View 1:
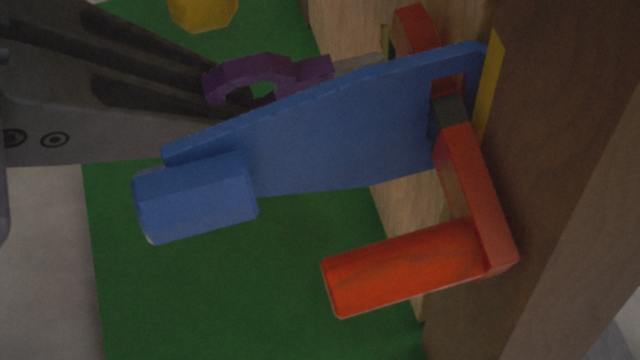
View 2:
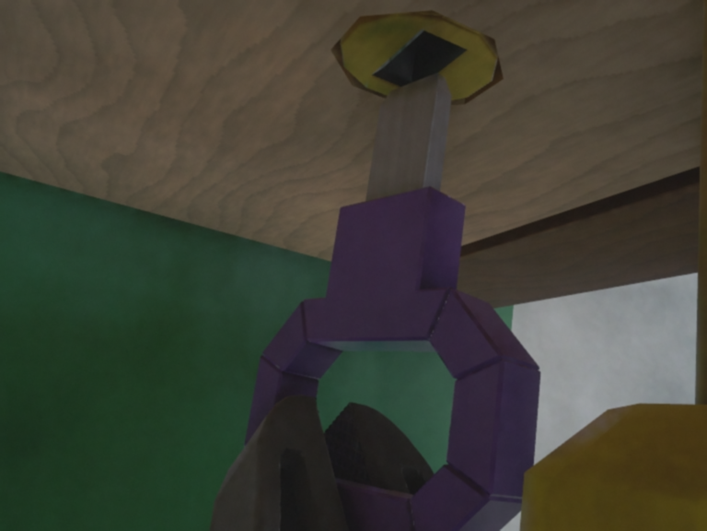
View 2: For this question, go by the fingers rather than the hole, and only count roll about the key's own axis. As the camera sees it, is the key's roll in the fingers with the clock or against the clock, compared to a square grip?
with the clock

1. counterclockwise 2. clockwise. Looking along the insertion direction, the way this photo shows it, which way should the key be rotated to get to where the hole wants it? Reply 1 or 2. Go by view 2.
1

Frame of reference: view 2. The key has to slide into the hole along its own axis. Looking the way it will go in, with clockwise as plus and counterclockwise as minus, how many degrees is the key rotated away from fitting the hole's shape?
+16°

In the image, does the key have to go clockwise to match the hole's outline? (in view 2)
No.
